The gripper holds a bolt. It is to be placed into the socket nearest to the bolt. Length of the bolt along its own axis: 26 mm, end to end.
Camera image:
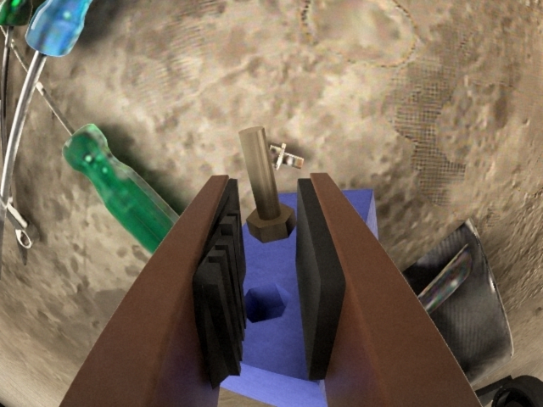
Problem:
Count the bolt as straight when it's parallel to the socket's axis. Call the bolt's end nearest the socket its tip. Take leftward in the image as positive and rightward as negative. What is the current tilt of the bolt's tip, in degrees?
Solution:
5°
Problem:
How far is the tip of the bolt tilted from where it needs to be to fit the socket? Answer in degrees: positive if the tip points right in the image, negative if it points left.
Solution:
-5°
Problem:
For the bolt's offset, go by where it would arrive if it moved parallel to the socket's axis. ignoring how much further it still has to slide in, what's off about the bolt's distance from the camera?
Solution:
it's too close
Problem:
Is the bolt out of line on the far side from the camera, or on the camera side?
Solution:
On the camera side, 5.0 mm.
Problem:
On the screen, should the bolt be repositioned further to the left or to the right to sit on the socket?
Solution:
It should be repositioned further to the left.
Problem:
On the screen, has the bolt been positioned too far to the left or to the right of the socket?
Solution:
It has been positioned too far to the right.
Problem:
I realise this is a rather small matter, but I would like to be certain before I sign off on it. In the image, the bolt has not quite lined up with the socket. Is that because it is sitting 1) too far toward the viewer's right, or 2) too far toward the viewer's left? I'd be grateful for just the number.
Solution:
1
